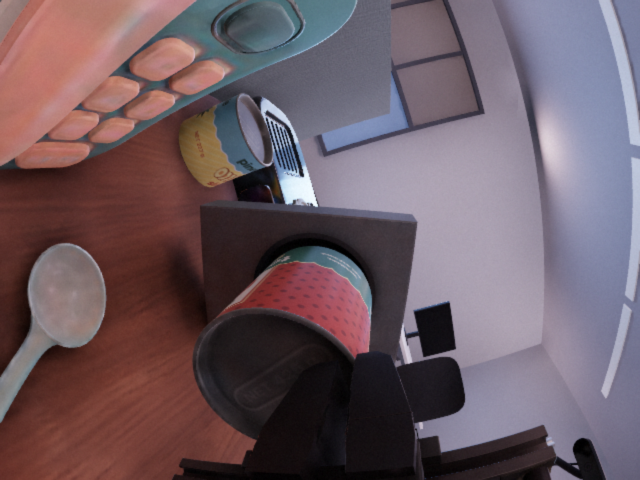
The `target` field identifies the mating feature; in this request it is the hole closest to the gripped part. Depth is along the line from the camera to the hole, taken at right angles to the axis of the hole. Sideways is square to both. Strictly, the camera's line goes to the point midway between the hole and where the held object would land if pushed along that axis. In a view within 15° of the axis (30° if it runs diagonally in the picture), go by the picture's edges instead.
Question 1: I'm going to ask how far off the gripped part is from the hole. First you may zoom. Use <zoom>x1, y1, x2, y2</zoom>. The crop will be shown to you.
<zoom>200, 190, 430, 420</zoom>
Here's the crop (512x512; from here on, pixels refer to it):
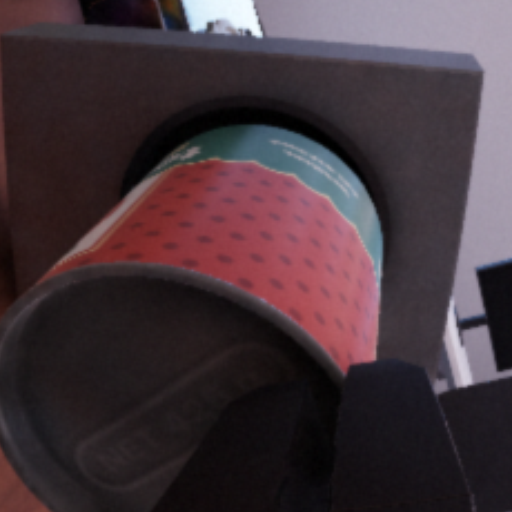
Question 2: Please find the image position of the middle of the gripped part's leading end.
(256, 245)
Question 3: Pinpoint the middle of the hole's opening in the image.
(250, 231)
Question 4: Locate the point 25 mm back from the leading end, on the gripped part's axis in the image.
(235, 289)
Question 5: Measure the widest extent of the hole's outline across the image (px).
254
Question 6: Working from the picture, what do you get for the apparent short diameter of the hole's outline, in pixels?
227
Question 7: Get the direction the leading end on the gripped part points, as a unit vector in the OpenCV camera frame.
[0.17, -0.23, 0.96]
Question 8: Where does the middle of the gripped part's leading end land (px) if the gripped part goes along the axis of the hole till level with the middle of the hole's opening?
(259, 237)
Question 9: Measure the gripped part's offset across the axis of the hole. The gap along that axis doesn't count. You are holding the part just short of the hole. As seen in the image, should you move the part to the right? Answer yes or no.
No
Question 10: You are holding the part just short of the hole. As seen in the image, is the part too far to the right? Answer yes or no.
Yes
